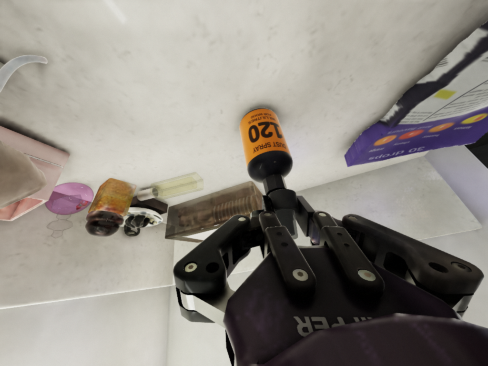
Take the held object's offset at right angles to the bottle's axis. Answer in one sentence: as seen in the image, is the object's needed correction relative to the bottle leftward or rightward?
Its needed correction is leftward.

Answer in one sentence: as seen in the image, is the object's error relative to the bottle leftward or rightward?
Its error is rightward.

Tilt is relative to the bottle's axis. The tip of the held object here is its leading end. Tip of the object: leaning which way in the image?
Right

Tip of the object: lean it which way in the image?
Left

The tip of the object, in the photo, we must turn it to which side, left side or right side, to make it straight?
left
